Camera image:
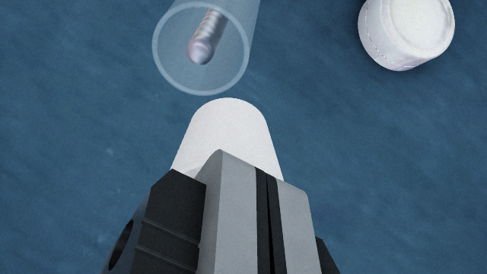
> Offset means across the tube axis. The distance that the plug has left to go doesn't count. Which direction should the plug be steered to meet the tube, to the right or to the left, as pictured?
It should be steered to the left.

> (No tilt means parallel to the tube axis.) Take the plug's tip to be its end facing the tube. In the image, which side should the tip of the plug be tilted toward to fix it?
Right

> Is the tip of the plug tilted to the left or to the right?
The tip is tilted to the left.

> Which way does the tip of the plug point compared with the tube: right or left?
Left

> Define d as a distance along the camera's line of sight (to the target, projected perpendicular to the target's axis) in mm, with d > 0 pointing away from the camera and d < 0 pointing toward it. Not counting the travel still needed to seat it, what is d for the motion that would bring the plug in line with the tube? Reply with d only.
-7

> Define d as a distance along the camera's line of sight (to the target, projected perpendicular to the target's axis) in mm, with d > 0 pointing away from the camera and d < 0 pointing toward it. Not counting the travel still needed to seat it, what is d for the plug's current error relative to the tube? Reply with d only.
7
